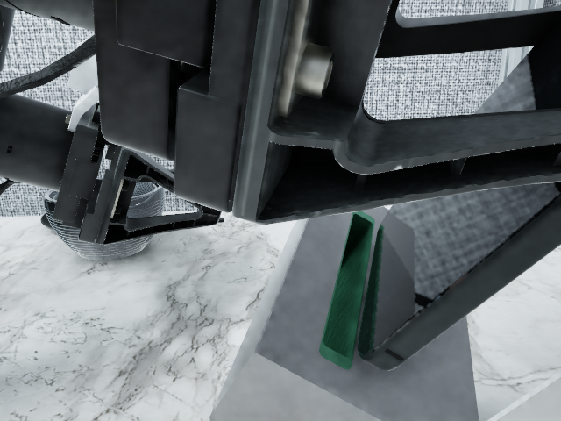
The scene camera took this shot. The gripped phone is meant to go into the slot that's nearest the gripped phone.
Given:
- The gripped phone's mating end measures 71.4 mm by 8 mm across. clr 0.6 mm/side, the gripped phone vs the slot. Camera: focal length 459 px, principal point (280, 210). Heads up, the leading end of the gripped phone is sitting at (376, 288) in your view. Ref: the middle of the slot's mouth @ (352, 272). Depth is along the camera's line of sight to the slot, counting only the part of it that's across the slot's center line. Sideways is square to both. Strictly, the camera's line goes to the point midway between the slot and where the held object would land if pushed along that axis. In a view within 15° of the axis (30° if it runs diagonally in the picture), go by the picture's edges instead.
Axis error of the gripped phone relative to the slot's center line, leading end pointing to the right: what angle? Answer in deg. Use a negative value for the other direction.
-4.6

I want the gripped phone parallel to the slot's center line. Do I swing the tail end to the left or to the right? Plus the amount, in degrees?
4.6 degrees left

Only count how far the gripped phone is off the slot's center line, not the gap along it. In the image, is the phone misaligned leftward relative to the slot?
No
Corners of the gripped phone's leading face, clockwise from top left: (376, 228), (393, 239), (376, 369), (352, 355)
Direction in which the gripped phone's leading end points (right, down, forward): [-0.45, 0.66, 0.61]

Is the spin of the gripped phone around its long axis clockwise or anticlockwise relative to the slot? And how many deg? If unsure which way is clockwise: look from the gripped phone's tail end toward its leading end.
0.6 degrees anticlockwise

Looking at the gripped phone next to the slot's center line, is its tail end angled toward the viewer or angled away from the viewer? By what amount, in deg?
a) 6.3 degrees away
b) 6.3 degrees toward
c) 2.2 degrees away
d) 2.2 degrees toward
d
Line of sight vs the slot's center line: 54.6 degrees

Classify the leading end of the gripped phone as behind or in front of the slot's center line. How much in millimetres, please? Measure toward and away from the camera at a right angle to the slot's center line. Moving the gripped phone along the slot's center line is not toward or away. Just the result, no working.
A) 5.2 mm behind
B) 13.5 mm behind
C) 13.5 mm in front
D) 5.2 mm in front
D
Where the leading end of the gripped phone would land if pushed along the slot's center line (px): (368, 297)
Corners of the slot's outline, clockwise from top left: (353, 212), (373, 223), (351, 359), (322, 344)
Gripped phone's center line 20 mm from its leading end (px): (415, 250)
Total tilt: 5.2 degrees
